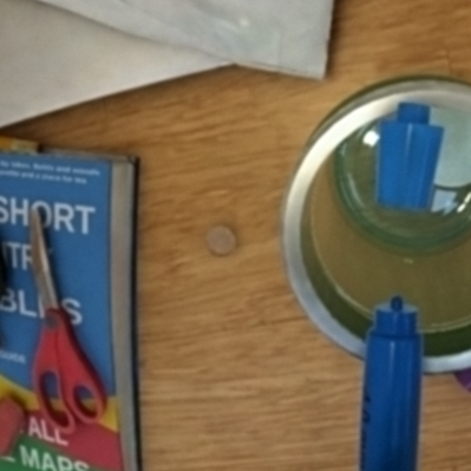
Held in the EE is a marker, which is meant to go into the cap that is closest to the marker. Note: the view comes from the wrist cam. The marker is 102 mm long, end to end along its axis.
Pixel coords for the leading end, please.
(397, 295)
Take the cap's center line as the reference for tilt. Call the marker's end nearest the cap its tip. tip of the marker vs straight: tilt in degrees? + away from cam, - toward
+4°
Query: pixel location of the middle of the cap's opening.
(402, 204)
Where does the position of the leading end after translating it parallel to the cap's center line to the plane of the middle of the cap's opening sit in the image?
(408, 204)
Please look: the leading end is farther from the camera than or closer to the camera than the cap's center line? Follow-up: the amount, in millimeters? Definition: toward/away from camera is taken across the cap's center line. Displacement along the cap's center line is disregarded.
Can't tell exactly from this view: probably between 6 mm closer and 5 mm farther. A closer look or another angle would help.
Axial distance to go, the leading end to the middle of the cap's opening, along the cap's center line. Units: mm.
26 mm
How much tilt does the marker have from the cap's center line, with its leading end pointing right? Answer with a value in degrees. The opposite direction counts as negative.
-3
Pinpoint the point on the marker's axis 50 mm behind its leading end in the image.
(388, 456)
